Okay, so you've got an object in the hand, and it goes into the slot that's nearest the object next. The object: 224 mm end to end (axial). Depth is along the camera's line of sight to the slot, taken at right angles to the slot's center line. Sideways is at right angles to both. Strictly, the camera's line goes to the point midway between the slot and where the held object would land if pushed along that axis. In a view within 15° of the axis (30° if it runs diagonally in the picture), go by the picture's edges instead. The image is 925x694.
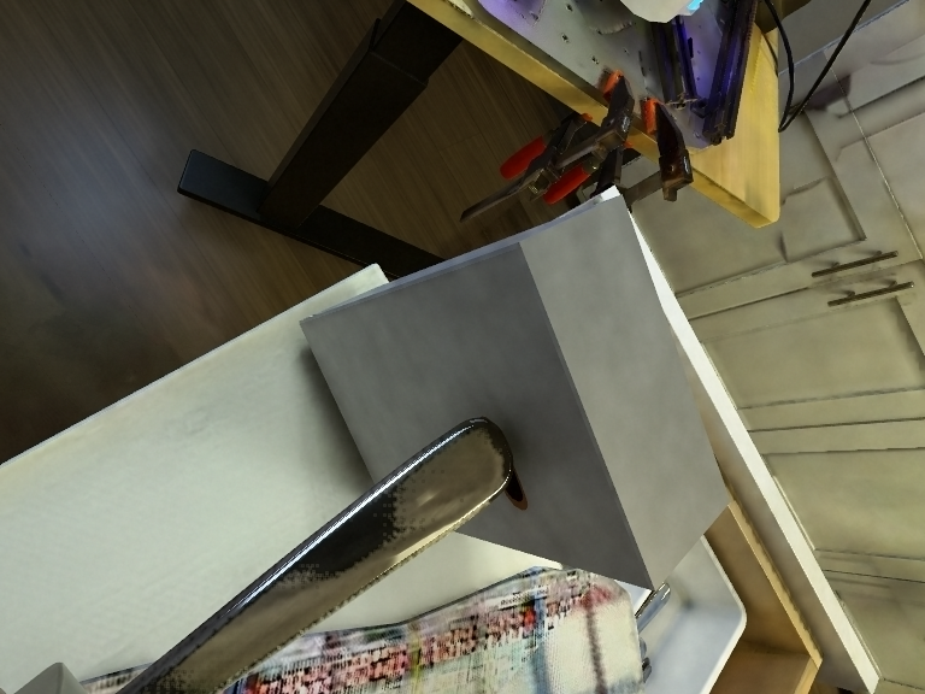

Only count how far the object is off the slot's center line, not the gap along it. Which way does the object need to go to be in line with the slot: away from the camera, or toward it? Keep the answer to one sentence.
It needs to go away from the camera.
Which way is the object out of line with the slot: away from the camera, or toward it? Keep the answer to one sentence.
It is out of line toward the camera.
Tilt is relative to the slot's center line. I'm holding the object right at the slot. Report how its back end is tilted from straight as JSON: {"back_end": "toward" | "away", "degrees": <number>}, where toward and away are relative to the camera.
{"back_end": "away", "degrees": 5}
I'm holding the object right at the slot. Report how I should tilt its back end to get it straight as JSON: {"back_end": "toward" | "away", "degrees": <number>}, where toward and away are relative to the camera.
{"back_end": "toward", "degrees": 5}
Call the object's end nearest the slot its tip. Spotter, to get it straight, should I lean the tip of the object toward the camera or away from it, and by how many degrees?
Away from the camera, 5°
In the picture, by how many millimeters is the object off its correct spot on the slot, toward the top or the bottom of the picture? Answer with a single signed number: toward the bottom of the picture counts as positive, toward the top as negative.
-4 mm
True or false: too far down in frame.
False
